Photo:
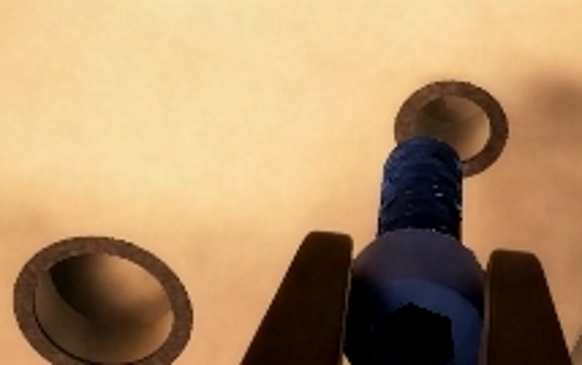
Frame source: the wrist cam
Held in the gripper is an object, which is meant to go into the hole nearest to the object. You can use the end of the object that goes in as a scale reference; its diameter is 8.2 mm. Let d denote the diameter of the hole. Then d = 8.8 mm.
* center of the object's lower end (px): [423, 170]
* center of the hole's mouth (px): [450, 131]
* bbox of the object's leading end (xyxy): [383, 136, 462, 204]
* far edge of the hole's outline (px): [450, 165]
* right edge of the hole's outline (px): [491, 131]
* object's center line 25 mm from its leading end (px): [416, 322]
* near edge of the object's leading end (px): [423, 135]
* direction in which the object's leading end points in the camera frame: [0.06, -0.47, 0.88]
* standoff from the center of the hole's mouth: 11.9 mm
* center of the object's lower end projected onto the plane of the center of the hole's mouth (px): [424, 115]
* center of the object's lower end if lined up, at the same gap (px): [451, 188]

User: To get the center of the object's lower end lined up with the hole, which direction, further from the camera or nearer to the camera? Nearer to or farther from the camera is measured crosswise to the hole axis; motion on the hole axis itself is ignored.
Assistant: further

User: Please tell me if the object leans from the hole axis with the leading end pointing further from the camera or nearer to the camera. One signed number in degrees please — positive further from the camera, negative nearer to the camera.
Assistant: 0
